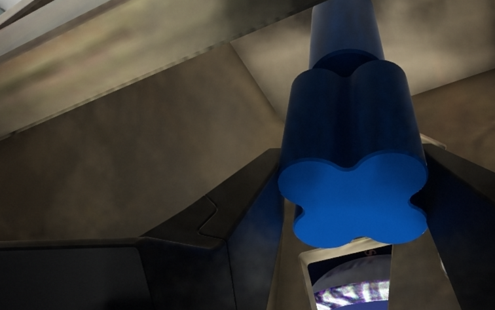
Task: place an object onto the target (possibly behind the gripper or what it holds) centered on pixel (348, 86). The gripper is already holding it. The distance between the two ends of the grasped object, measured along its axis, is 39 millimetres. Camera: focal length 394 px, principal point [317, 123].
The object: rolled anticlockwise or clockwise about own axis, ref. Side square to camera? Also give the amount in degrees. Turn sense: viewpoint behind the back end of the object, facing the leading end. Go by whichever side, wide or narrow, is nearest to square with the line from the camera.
Anticlockwise, 6°
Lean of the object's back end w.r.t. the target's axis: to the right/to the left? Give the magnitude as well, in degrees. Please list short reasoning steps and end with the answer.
Leading end at [351, 110]
30 mm back along its center line: [354, 178]
If it were straight, that would be at [357, 179]
The difference has a component of 3.2 px to the left
At about 3.69 px/mm, that's 3.2 / 3.69 = 0.9 mm
Its back end leans asin(0.9 / 30) = 2° that way, so its leading end points to the right
Answer: Left, 2°
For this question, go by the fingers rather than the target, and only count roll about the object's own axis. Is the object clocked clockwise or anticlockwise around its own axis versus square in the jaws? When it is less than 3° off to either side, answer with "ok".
Anticlockwise
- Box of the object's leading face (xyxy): [285, 54, 410, 155]
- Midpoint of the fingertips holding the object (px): [342, 163]
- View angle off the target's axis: 35°
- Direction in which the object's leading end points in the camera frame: [0.04, -0.64, 0.77]
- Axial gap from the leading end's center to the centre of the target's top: 13.2 mm
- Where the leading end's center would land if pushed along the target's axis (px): [350, 87]
